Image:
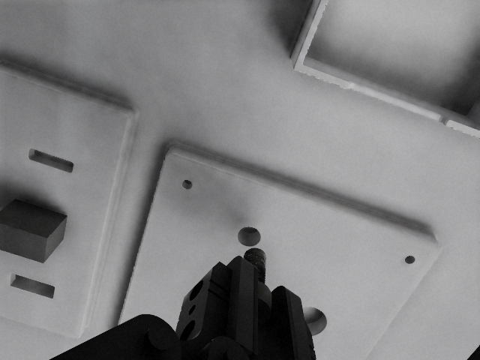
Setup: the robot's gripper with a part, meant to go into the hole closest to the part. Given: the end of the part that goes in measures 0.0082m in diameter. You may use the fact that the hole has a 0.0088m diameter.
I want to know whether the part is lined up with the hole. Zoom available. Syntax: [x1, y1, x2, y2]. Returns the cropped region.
[220, 190, 320, 290]
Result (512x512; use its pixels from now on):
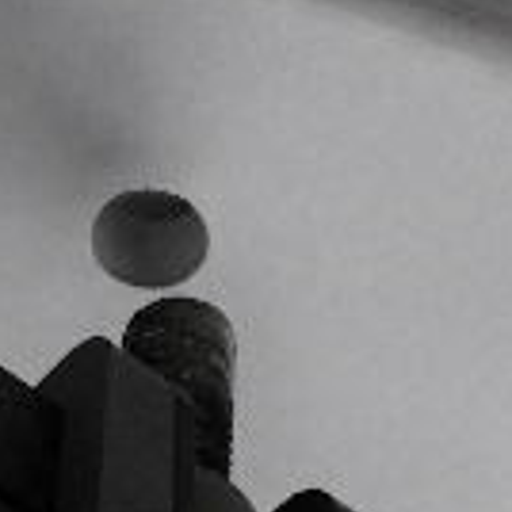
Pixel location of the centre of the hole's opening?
(148,240)
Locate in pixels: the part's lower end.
(179,340)
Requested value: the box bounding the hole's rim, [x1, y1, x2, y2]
[91, 191, 207, 288]
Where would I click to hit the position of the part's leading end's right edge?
(236,346)
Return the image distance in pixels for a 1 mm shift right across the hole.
13.1
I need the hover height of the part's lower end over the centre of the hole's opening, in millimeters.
10.2 mm
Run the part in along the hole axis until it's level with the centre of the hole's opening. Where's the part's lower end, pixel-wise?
(185,259)
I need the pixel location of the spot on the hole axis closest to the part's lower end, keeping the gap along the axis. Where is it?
(140,320)
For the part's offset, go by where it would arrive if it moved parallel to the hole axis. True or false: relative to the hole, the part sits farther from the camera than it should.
True
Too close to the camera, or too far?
Too far.
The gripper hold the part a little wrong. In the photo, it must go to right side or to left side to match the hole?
Left side
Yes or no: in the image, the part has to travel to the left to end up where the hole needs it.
Yes
